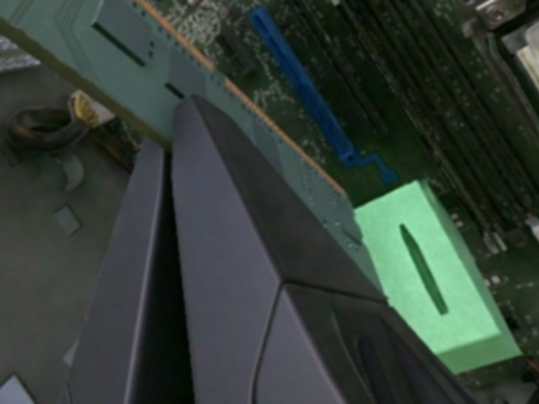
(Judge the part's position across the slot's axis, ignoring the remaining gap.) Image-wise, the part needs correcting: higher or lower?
Higher
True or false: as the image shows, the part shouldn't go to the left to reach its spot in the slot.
True
